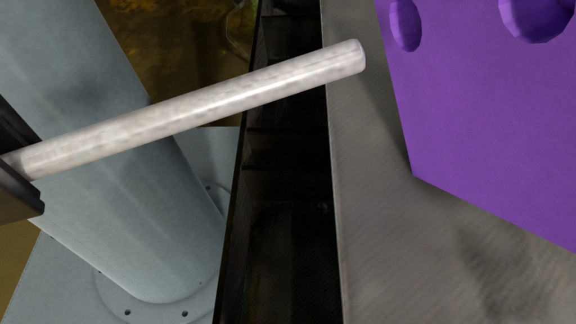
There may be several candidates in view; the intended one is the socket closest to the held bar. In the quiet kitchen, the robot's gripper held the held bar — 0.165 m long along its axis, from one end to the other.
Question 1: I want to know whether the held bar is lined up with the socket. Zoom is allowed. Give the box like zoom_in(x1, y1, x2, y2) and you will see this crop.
zoom_in(240, 0, 460, 220)
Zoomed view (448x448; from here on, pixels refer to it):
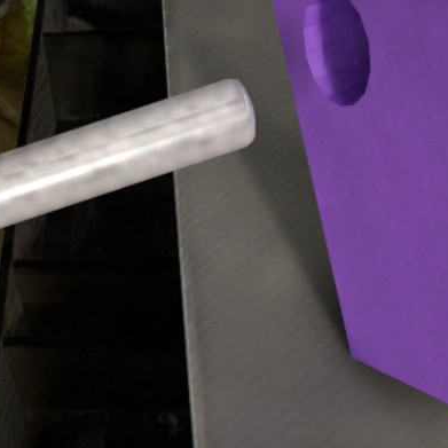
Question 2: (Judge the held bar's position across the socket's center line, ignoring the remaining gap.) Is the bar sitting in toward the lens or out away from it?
out
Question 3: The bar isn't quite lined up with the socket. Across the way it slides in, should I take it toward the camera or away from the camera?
toward
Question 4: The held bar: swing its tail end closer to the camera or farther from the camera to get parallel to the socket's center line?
closer
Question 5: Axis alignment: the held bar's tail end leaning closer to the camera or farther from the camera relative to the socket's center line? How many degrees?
farther, 8 degrees
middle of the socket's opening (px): [335, 49]
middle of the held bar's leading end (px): [246, 109]
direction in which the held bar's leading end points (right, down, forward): [0.95, -0.31, 0.02]
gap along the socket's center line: 12 mm
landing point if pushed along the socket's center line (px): [327, 80]
